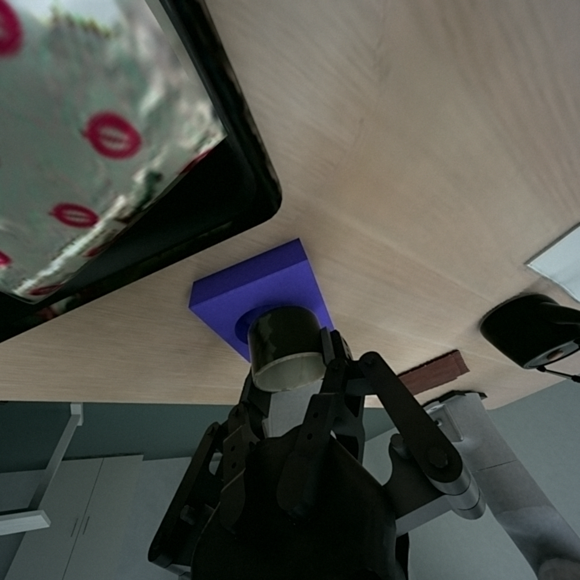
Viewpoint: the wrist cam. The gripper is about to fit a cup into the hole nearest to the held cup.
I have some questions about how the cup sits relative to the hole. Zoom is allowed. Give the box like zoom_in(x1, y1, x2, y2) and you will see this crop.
zoom_in(190, 240, 350, 400)
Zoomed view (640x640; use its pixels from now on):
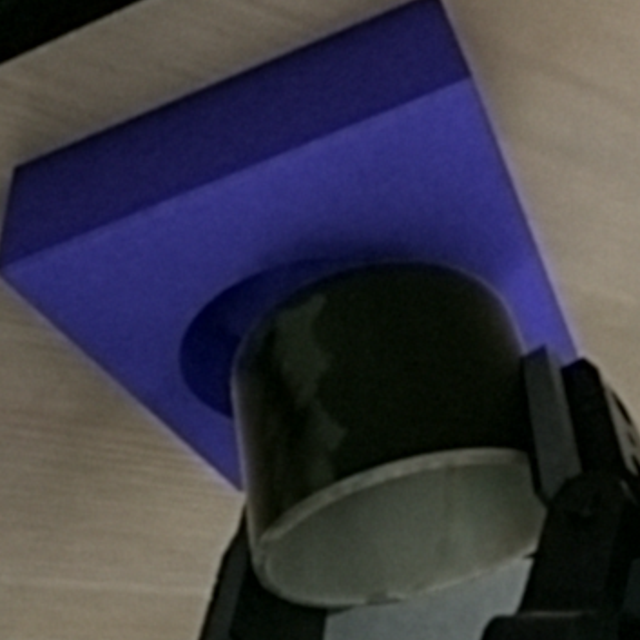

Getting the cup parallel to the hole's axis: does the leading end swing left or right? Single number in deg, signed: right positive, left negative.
1.6

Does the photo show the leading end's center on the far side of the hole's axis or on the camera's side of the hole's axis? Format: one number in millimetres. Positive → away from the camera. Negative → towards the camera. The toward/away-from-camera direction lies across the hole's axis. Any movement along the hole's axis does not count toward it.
-14.7

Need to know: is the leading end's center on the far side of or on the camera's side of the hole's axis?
Camera's side

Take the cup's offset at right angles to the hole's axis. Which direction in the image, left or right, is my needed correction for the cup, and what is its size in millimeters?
Left, 11.3 mm

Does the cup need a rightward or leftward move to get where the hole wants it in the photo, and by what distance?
Leftward, 11.3 mm

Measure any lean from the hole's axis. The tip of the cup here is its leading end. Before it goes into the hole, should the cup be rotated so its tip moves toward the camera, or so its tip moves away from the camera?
It should be rotated so its tip moves away from the camera.

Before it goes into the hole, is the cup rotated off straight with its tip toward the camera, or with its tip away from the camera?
It's rotated with its tip toward the camera.
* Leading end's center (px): [370, 335]
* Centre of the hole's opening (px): [319, 350]
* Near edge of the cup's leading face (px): [359, 256]
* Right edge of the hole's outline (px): [452, 325]
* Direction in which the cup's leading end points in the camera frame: [-0.21, -0.71, 0.67]
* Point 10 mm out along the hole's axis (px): [324, 387]

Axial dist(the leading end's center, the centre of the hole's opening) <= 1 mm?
No
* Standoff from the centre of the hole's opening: 9.7 mm
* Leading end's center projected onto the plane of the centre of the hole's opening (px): [362, 300]
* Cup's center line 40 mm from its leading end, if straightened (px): [406, 515]
